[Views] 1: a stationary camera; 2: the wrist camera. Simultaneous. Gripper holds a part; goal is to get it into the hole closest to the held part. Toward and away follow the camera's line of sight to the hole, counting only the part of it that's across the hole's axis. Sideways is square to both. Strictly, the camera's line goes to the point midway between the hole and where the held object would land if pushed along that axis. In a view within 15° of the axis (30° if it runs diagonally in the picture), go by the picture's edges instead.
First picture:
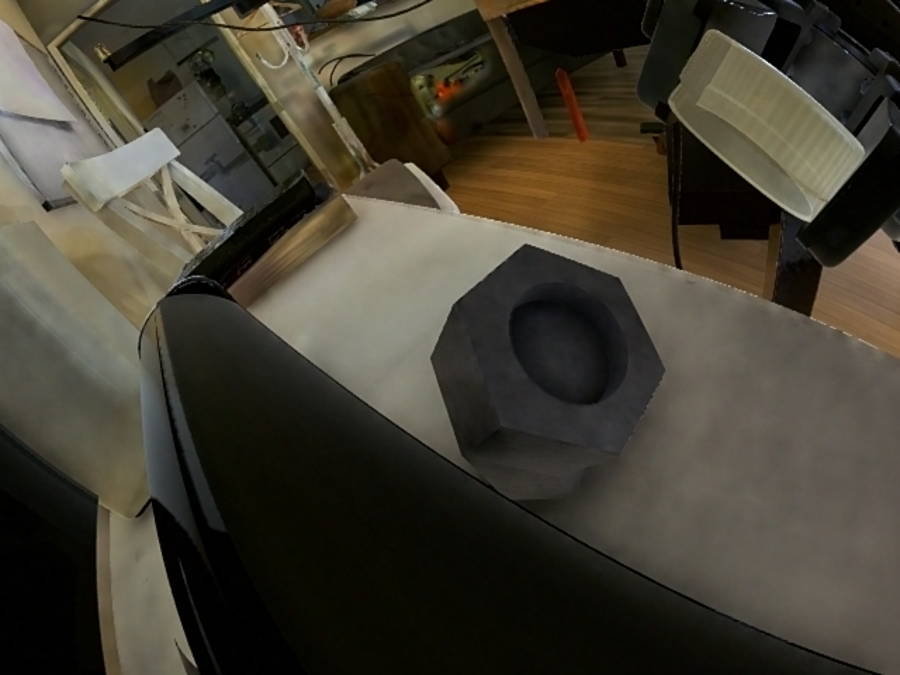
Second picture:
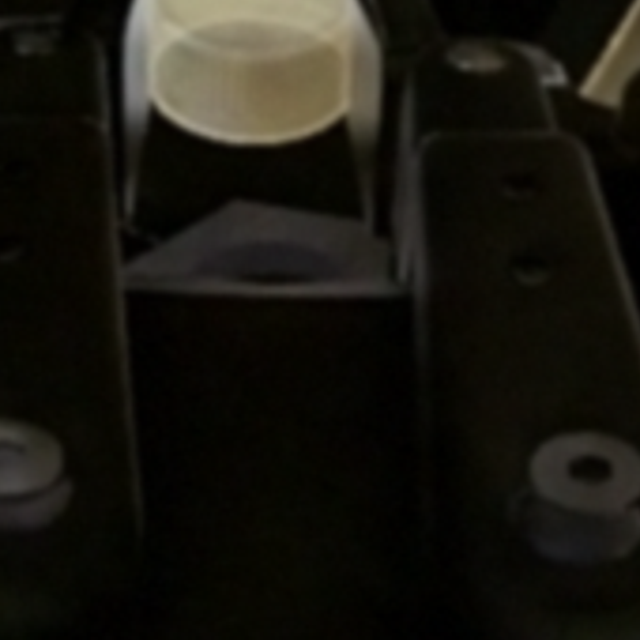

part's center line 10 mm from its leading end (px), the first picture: (782, 99)
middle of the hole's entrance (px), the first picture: (572, 339)
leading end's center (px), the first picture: (746, 153)
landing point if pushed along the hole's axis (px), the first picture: (589, 321)
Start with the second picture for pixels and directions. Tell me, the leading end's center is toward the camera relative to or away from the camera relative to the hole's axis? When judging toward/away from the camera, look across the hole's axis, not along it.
toward
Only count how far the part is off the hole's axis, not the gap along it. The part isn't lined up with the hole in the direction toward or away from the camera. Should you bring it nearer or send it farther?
Farther
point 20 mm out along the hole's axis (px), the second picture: (258, 211)
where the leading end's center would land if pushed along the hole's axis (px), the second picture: (272, 334)
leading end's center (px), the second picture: (251, 76)
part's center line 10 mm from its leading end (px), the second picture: (254, 11)
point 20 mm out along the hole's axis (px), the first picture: (625, 287)
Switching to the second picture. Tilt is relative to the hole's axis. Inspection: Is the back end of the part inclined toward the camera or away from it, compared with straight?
The back end is inclined 2° toward the camera.
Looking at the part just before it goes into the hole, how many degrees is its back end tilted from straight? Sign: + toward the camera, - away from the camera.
+2°
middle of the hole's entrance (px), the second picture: (266, 302)
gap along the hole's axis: 49.6 mm
